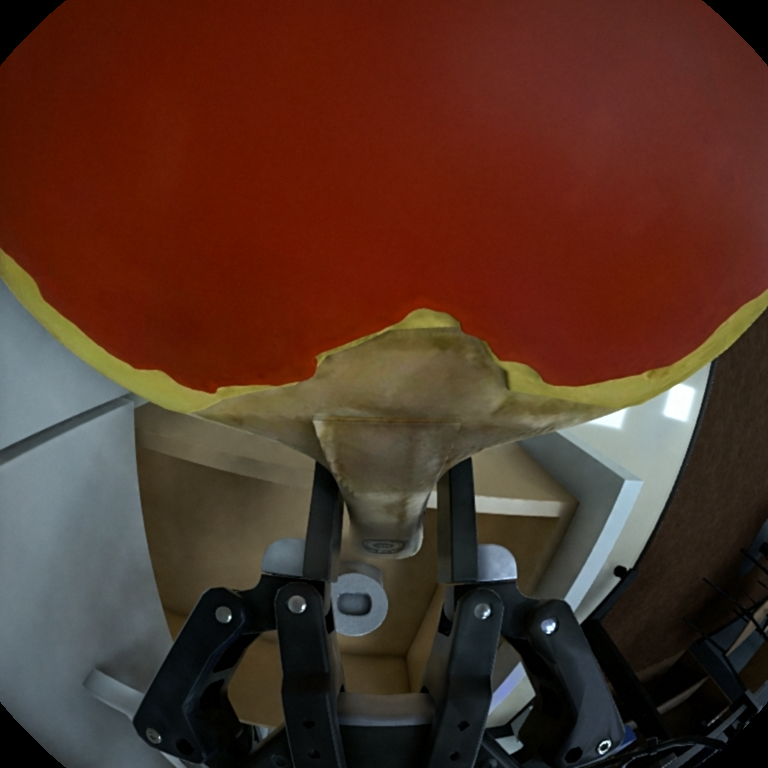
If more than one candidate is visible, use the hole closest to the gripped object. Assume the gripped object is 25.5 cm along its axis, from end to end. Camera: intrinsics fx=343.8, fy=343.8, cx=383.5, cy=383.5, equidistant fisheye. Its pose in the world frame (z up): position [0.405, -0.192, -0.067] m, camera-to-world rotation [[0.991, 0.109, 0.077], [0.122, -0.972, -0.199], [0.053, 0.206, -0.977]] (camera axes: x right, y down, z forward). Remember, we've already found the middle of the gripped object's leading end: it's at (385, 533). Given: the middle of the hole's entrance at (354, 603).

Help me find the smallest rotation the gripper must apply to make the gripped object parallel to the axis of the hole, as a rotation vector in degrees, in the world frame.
[-6, 3, -5]
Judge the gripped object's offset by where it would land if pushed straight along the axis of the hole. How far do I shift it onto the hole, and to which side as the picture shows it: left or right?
2.6 mm to the left
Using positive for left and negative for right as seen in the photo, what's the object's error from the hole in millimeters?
-2.6 mm
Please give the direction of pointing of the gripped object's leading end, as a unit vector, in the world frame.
[0.11, -0.76, -0.64]
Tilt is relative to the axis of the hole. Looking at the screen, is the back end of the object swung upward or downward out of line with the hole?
downward
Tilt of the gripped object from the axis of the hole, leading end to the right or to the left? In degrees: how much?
6 deg right
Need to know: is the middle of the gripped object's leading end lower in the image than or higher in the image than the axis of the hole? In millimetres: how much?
6.8 mm higher
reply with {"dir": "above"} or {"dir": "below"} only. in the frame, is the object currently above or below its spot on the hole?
{"dir": "above"}
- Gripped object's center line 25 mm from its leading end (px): (387, 518)
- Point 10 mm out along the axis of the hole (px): (355, 602)
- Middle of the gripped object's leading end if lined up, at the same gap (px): (379, 547)
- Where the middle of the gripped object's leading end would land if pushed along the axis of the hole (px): (357, 597)
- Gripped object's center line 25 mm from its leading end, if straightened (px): (394, 513)
